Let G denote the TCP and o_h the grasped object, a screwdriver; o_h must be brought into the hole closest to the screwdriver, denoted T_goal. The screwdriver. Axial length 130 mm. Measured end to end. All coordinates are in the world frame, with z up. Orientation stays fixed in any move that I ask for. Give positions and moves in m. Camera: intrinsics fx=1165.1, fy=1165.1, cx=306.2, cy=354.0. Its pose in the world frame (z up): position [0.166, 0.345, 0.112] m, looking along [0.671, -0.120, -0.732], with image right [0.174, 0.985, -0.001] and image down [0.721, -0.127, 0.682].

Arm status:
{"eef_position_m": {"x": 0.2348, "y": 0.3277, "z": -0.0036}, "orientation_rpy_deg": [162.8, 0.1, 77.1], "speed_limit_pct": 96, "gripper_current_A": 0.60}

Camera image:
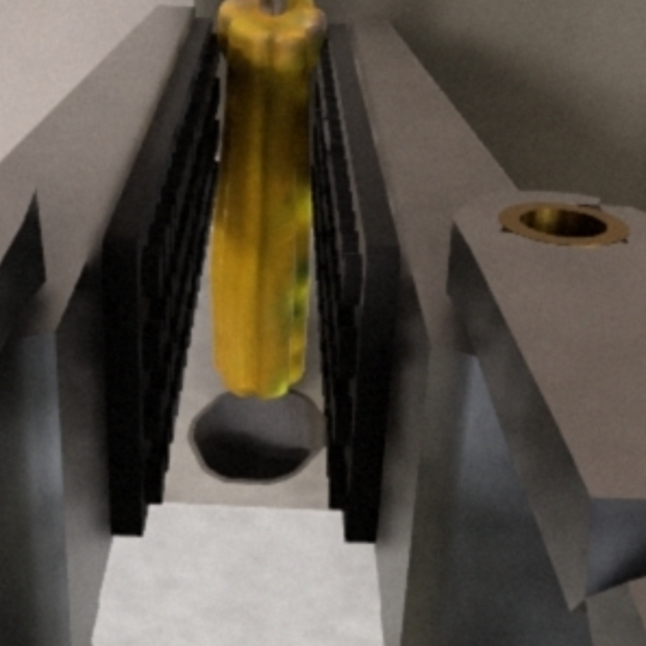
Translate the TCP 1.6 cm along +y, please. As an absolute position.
{"x": 0.2348, "y": 0.3437, "z": -0.0036}
